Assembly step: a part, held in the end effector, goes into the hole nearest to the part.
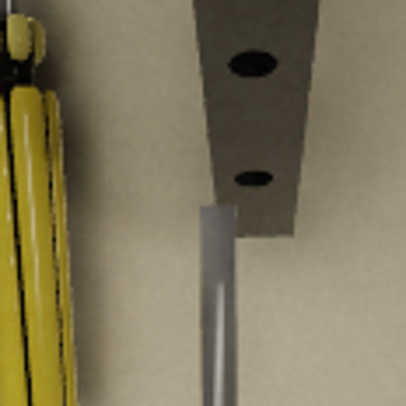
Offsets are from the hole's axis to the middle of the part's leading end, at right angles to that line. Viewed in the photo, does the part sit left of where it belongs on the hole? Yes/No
Yes
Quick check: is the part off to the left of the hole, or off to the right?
It's off to the left.
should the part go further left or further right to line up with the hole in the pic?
further right
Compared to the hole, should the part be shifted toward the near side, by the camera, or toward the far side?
Toward the near side, 5.1 mm.
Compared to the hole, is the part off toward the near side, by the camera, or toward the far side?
Toward the far side, 5.1 mm.
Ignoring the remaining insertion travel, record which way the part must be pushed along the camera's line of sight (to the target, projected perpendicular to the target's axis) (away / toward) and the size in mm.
Toward, 5.1 mm
